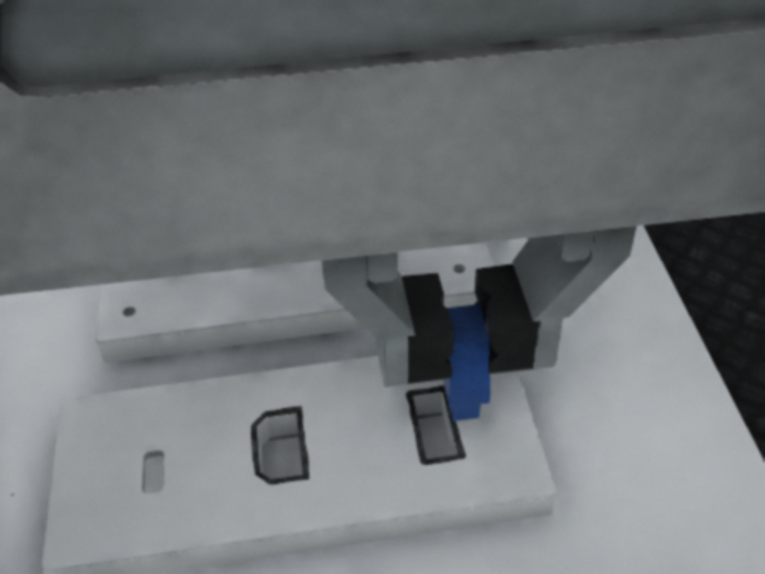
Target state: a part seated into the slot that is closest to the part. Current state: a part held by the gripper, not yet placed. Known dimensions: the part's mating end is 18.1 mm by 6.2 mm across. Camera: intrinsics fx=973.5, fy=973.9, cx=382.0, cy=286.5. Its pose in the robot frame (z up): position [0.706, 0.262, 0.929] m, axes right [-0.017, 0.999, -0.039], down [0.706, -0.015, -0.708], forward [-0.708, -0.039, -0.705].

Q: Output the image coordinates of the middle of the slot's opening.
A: [434, 423]

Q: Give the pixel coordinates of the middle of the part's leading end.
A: [458, 386]

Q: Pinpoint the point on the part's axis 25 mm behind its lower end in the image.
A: [464, 325]

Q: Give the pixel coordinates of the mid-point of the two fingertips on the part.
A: [461, 359]

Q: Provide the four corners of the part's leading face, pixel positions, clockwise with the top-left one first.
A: [438, 355], [463, 352], [479, 418], [452, 421]

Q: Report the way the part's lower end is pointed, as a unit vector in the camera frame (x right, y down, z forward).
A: [0.01, 0.60, 0.80]

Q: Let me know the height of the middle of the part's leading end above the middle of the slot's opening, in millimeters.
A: 8.9 mm

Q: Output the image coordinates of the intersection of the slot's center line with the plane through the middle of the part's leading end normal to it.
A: [434, 400]

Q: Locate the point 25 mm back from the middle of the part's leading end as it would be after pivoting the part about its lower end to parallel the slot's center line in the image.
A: [460, 312]

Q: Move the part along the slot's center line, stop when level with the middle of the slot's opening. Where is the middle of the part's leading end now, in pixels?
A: [457, 409]

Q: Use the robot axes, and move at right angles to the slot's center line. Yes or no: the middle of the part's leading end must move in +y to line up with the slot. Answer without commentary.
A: no

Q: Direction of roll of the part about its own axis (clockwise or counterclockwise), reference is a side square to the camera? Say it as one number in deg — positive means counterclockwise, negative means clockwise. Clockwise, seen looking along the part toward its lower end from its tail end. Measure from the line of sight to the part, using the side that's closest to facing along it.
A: 16

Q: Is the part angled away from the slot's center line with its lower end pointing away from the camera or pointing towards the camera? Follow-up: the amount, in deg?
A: away, 8 degrees

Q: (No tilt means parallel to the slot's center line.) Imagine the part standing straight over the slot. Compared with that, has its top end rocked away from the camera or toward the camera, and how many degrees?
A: Toward the camera, 8 degrees.

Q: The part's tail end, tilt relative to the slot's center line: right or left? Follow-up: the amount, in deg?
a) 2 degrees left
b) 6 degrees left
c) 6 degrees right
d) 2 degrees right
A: d

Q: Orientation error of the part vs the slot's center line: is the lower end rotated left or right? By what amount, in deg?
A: left, 2 degrees

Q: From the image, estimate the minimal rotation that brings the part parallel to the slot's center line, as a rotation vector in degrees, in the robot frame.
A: [2, -8, 0]

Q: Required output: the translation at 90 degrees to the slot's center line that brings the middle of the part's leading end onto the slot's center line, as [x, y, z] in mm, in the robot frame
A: [4.1, -5.6, 0.0]

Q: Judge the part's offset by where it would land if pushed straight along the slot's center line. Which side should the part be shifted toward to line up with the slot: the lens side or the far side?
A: the lens side

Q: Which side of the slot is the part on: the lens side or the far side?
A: the far side

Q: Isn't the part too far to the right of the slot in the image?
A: Yes

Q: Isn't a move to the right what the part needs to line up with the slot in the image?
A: No
